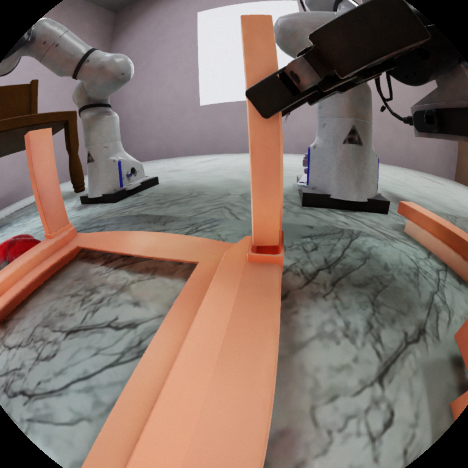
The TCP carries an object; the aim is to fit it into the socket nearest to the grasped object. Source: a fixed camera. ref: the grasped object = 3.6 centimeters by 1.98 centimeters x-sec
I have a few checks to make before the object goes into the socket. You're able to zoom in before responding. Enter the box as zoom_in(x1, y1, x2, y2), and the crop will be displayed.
zoom_in(170, 60, 400, 290)
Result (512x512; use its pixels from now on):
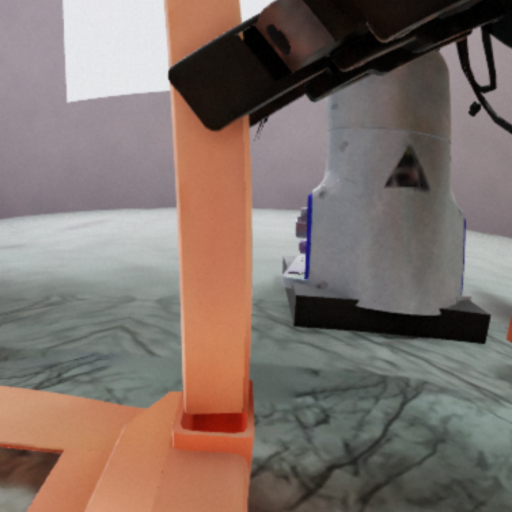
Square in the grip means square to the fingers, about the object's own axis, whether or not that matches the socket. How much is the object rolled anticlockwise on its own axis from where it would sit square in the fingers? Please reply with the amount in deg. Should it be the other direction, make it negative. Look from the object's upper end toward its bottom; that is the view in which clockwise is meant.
8
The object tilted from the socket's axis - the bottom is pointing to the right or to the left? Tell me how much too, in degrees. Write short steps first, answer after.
Bottom at (212, 387)
50 mm back along its center line: (211, 240)
If it were straight, that would be at (213, 240)
The difference has a component of 2.3 px to the left
At about 3.26 px/mm, that's 2.3 / 3.26 = 0.7 mm
Its upper end leans asin(0.7 / 50) = 1° that way, so its bottom points to the right
So: 1° right
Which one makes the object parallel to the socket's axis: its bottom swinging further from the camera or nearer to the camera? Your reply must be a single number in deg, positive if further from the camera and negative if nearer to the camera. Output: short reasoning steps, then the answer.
If it were straight, the object would be seen about 64° from end-on
It's seen about 64° from end-on
Its upper end leans 64 - 64 = 0°
So: 0
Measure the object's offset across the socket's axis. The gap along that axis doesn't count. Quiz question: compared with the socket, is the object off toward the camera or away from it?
Away from it
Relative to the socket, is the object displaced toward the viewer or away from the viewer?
Away from the viewer
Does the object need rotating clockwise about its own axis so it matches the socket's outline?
Yes
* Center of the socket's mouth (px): (216, 402)
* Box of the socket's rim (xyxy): [177, 377, 248, 434]
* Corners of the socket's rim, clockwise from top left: (191, 377), (247, 380), (248, 434), (177, 430)
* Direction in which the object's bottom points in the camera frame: [0.06, 0.90, 0.43]
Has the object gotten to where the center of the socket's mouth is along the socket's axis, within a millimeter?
Yes
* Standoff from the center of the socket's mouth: 0.2 mm
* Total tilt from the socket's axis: 1°
